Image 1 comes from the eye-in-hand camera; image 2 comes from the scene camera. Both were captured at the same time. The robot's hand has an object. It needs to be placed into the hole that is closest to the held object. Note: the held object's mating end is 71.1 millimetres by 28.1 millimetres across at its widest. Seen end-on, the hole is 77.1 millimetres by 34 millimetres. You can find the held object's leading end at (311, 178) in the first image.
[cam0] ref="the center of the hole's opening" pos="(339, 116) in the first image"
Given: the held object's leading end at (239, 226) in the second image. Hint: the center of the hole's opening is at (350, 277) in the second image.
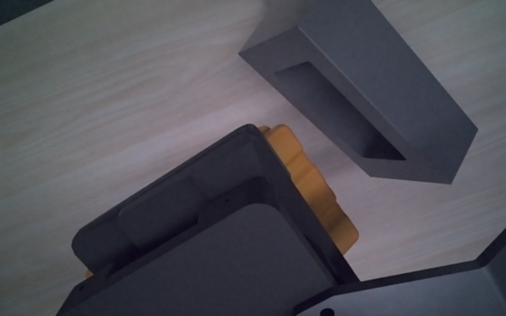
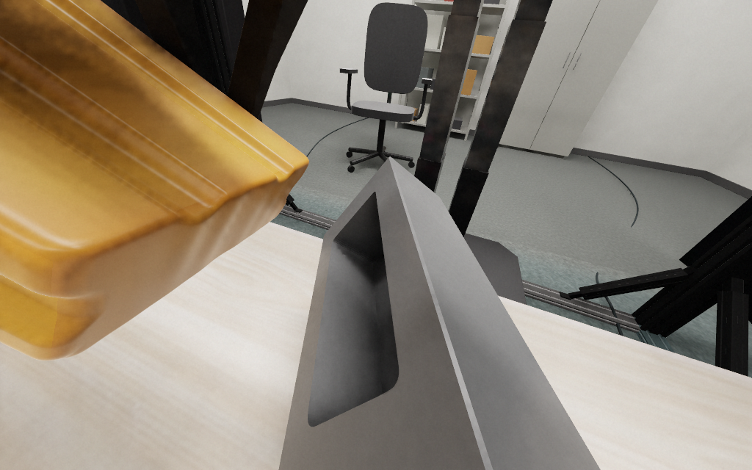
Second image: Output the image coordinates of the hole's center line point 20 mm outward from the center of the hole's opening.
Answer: (296, 250)
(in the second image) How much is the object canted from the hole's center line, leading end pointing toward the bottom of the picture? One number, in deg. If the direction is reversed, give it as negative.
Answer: +8
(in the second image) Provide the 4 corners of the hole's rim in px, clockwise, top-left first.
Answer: (375, 190), (400, 383), (304, 437), (332, 240)
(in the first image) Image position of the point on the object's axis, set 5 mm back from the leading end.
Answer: (304, 185)
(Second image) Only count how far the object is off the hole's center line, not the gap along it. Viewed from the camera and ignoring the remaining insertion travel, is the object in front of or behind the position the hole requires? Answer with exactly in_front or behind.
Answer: in_front
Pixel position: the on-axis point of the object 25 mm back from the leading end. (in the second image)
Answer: (147, 165)
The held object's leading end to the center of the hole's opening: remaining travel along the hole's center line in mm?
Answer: 36.3 mm
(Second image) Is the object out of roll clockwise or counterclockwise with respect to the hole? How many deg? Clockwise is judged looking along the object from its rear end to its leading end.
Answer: 1 deg counterclockwise
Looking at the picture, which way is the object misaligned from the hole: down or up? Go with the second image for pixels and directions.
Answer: Down
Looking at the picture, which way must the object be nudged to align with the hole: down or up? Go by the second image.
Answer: Up
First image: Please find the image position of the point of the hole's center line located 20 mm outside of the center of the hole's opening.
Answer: (320, 147)
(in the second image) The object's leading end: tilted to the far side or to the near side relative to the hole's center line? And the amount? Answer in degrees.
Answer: 14 deg to the near side
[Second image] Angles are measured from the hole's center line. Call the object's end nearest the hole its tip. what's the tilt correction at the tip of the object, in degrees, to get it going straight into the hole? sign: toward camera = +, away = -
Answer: -14°
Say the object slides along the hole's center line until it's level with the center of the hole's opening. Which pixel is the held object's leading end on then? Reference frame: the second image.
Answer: (353, 282)
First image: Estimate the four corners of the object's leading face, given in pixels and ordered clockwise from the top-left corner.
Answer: (261, 123), (288, 122), (363, 235), (330, 224)
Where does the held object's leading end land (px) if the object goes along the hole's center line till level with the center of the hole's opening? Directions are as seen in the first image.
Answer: (346, 120)
